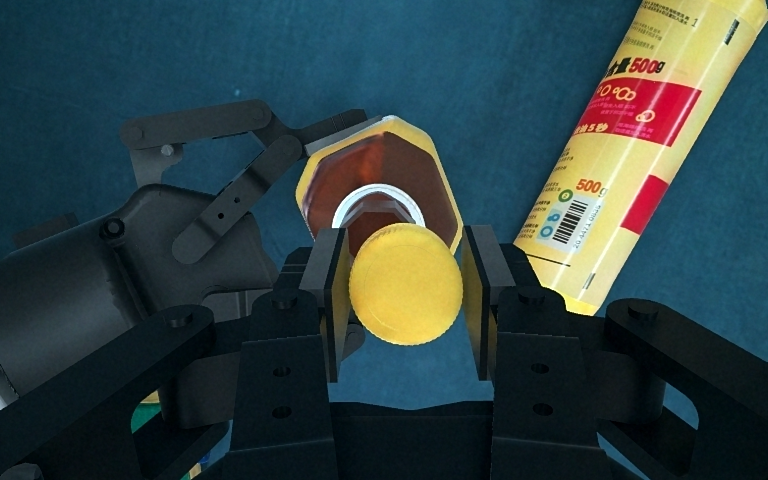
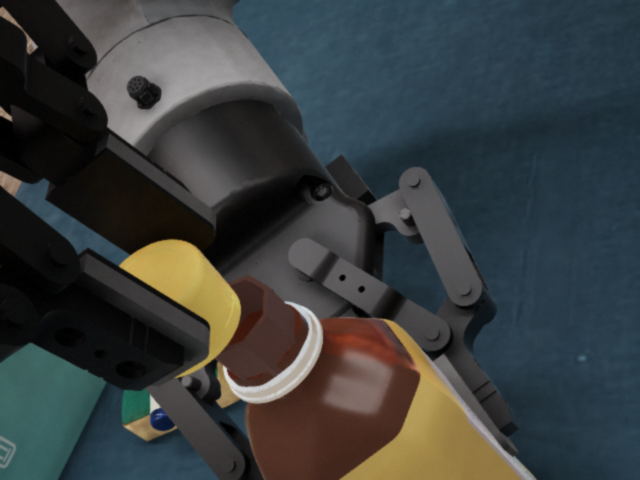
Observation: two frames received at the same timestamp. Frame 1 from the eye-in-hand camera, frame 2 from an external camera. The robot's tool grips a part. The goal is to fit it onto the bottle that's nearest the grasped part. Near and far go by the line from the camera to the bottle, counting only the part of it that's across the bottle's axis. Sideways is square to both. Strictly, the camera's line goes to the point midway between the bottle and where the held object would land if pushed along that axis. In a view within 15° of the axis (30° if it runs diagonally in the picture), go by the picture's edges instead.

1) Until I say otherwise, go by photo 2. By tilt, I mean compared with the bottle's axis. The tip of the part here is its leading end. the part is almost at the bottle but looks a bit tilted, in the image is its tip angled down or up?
its tip is angled down.

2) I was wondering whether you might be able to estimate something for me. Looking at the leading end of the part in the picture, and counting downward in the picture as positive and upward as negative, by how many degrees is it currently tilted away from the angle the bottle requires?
+5°

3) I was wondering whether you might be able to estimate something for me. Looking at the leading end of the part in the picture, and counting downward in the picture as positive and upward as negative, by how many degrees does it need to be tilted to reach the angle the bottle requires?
-5°

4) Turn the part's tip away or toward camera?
toward

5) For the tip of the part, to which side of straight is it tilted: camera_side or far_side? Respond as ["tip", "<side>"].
["tip", "far_side"]

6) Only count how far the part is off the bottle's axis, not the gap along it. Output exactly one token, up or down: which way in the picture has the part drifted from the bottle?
down

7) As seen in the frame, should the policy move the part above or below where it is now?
Above
